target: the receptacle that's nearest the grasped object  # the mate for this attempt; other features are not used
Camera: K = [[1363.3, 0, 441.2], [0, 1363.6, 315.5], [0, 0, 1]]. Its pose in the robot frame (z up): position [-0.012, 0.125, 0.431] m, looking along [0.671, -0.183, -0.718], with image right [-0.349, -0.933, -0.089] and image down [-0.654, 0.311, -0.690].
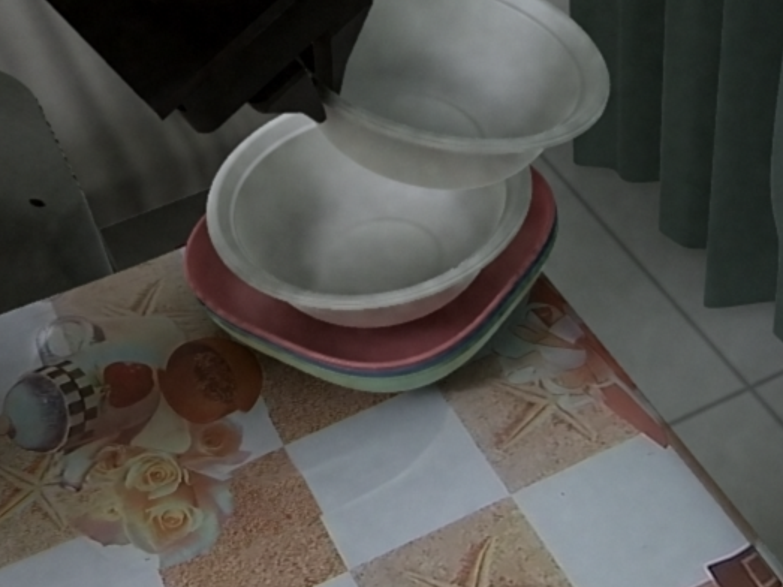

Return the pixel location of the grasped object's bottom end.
(416, 131)

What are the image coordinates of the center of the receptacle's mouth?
(367, 186)

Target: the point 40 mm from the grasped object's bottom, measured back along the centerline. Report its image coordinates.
(438, 48)

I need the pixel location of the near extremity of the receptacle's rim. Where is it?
(381, 292)

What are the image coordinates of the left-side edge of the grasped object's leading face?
(322, 119)

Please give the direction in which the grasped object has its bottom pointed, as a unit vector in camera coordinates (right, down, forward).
[-0.22, 0.73, 0.65]

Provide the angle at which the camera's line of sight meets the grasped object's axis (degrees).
56.5°

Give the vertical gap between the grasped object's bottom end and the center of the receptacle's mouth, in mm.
21.1 mm

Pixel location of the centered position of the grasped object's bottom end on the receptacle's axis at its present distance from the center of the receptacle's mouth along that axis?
(361, 147)

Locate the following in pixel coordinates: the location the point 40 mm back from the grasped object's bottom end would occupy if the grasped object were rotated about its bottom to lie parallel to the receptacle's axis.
(406, 50)

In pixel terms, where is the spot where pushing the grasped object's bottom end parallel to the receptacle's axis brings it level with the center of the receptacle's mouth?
(421, 170)

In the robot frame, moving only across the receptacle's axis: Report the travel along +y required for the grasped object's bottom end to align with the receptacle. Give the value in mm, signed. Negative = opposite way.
24.1

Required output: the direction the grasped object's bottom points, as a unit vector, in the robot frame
[0.04, 0.32, -0.95]

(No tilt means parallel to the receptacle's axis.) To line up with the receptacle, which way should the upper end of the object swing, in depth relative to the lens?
Toward the lens

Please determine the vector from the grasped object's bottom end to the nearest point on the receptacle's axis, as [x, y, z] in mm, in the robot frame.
[0.5, 24.1, 0.0]

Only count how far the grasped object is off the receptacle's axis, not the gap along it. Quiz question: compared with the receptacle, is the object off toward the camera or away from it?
Away from it

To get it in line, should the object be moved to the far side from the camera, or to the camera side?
To the camera side, 5.2 mm.

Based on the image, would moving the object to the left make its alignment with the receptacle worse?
No

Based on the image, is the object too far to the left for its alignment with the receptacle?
No

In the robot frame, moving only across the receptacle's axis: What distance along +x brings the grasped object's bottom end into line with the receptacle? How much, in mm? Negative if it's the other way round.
0.5

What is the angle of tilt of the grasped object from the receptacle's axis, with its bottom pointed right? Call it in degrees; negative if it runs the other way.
-18.4

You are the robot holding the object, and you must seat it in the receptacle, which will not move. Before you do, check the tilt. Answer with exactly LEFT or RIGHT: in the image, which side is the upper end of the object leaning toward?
RIGHT
